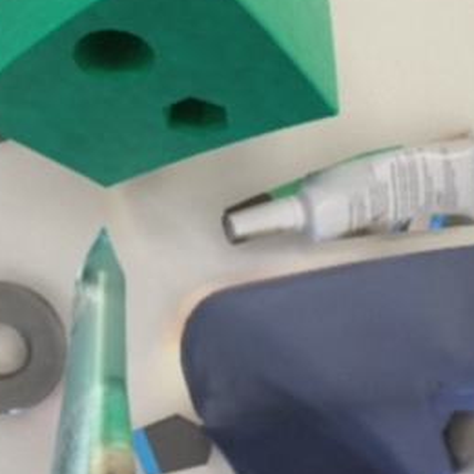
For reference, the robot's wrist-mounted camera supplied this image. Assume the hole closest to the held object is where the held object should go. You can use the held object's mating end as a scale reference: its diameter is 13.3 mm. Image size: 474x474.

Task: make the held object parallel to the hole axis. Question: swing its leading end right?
Yes
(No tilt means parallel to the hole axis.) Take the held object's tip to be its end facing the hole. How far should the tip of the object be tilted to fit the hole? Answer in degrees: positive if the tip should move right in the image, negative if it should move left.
+5°
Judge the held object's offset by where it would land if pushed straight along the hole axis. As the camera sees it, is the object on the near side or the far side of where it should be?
the far side
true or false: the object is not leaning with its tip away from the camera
true
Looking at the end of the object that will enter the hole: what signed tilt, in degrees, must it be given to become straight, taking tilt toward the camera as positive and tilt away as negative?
-6°
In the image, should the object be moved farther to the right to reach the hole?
No
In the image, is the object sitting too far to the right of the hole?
Yes
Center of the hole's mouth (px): (113, 57)
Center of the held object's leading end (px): (103, 224)
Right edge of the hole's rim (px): (155, 63)
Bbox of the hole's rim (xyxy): [72, 29, 155, 82]
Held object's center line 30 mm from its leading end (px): (95, 405)
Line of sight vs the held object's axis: 71 degrees
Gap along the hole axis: 33 mm
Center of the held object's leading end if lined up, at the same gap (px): (86, 208)
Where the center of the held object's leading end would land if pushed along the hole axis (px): (127, 77)
